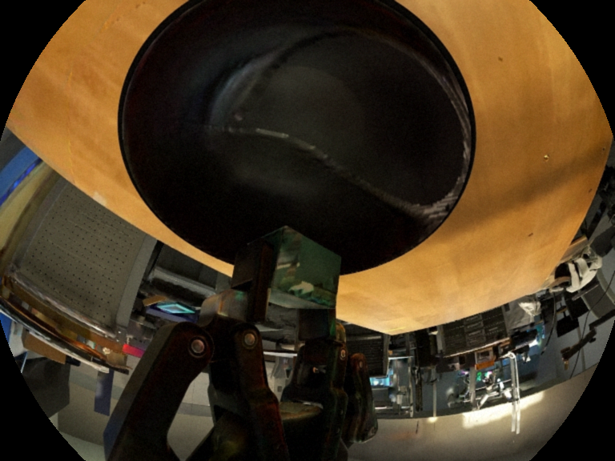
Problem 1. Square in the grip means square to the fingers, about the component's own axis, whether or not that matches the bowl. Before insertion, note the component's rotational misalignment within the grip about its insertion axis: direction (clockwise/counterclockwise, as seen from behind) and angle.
Counterclockwise, 6°

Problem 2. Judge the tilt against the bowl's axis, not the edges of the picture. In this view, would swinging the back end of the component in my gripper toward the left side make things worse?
Yes

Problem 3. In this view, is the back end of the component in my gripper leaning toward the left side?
Yes

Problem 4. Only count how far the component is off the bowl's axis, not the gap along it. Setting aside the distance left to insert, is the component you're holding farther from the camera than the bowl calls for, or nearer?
Farther

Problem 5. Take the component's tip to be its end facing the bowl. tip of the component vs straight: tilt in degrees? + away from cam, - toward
-9°

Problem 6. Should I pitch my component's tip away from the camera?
Yes.

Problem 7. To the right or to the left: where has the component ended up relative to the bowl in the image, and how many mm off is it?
To the right, 7 mm

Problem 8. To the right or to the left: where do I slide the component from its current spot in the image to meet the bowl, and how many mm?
To the left, 7 mm
